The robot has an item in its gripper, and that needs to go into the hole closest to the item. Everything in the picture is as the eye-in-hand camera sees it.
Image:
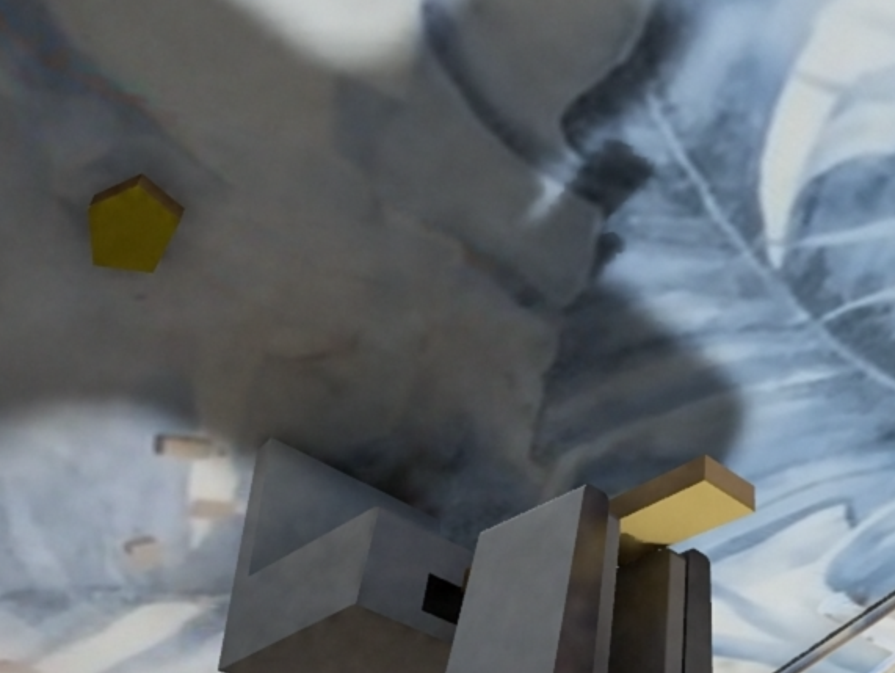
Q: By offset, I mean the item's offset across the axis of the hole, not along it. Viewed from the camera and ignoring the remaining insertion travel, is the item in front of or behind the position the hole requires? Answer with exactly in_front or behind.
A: behind
